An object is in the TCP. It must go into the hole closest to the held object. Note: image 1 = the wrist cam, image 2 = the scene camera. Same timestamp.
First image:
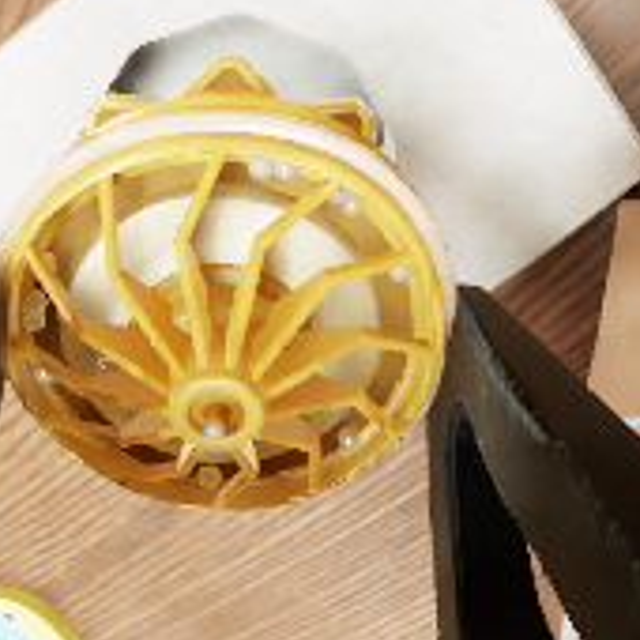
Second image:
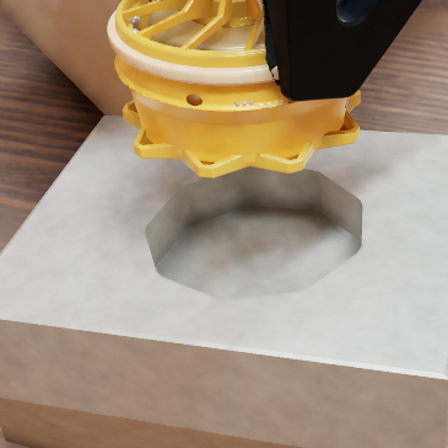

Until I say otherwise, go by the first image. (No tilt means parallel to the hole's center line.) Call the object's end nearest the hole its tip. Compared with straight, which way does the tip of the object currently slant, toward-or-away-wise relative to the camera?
Toward the camera
